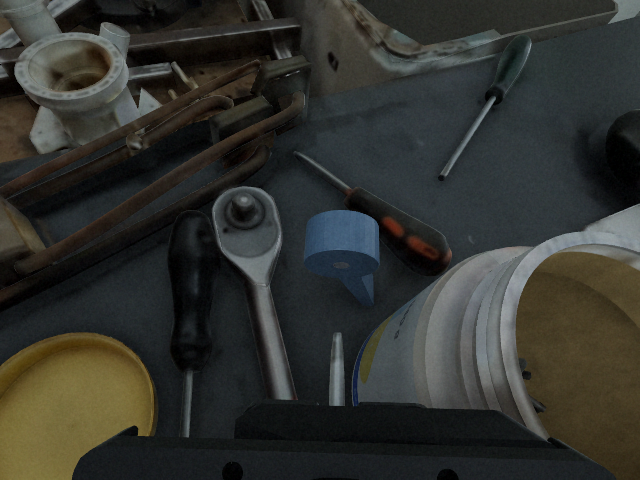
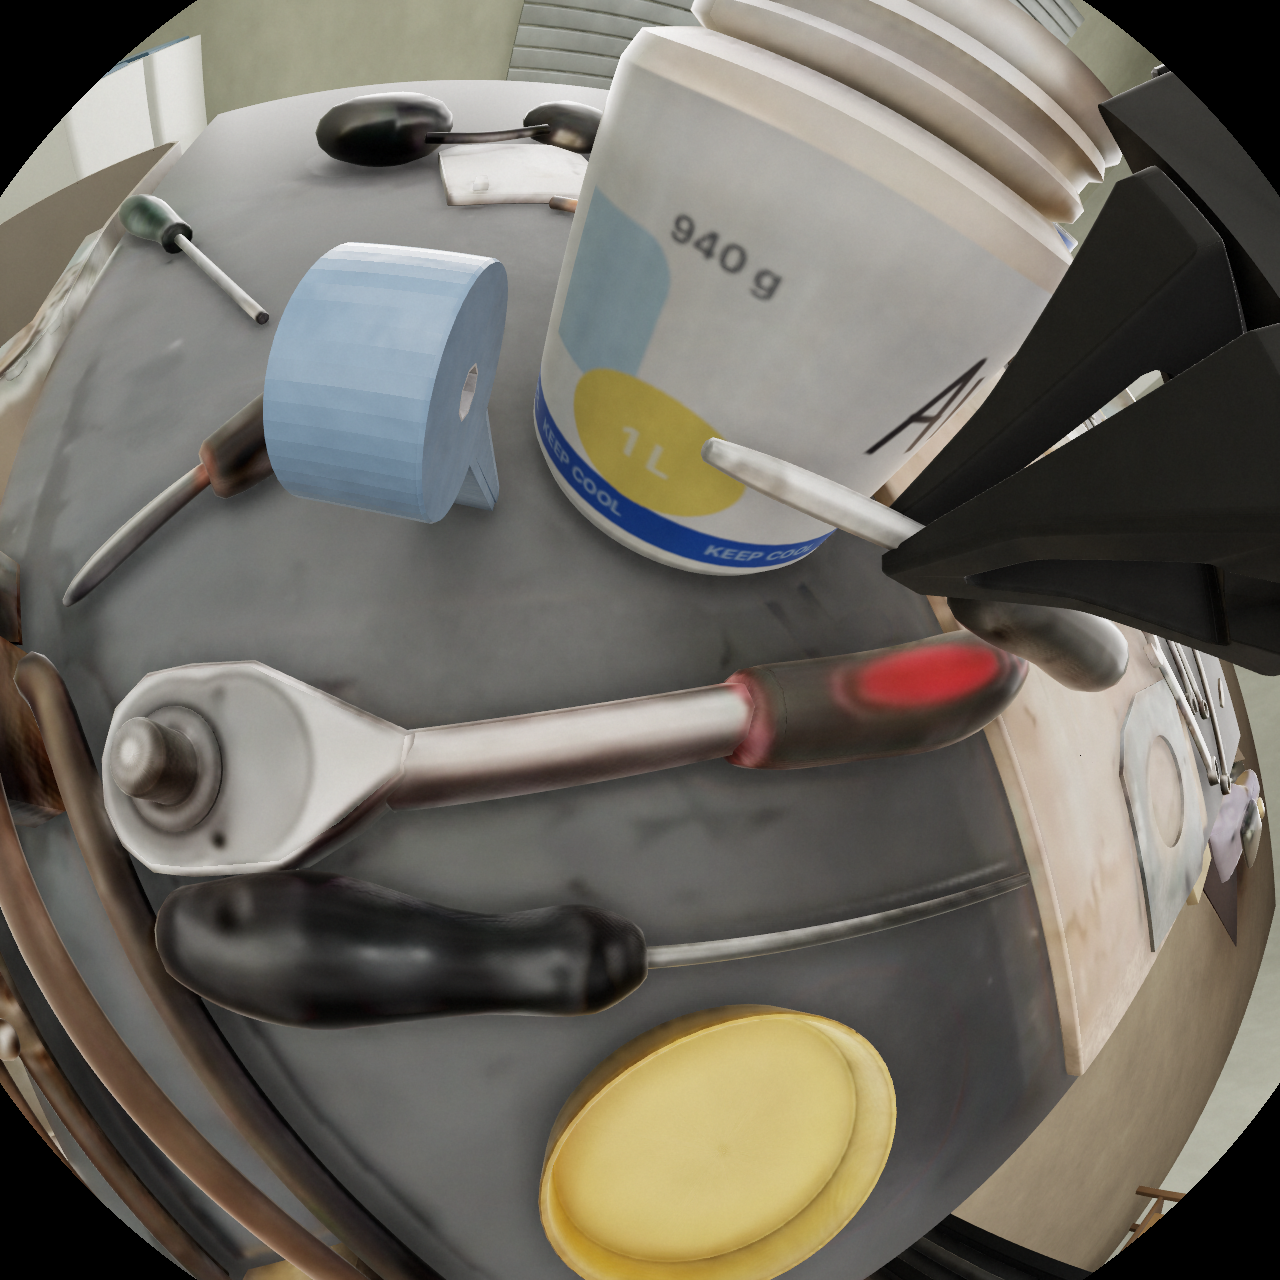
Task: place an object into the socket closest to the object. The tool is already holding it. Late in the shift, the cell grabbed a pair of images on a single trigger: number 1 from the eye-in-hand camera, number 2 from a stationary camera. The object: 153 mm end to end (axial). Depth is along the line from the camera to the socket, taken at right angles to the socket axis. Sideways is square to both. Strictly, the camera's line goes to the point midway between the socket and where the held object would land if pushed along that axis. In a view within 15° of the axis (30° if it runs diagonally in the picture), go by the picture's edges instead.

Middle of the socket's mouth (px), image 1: (341, 265)
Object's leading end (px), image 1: (337, 332)
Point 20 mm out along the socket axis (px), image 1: (340, 303)
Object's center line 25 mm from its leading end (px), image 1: (336, 389)
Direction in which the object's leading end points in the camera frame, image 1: [0.03, -0.96, 0.29]
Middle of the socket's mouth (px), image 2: (468, 392)
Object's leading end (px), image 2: (705, 448)
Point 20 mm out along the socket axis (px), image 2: (604, 423)
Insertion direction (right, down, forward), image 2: [-0.96, -0.21, -0.21]
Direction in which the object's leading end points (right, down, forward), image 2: [-0.91, -0.22, -0.36]
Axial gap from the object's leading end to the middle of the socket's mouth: 34.6 mm
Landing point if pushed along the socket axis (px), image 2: (466, 388)
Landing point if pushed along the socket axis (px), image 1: (339, 263)
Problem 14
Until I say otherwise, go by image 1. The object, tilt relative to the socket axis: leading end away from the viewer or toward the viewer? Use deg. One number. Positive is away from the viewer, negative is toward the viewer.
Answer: -9
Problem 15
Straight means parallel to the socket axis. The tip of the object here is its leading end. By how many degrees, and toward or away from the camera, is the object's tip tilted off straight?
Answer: 9 degrees, toward the camera.
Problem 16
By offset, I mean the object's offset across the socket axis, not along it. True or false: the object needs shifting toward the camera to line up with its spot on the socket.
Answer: False
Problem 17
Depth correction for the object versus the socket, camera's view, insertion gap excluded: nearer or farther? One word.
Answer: farther
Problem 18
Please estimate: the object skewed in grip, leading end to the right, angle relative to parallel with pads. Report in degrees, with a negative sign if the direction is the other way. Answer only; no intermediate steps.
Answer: 0
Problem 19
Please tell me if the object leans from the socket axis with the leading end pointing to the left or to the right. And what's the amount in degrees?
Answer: Left, 1°
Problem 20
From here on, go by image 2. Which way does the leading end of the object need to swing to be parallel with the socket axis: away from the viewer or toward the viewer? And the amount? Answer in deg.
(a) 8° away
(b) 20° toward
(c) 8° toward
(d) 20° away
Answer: a
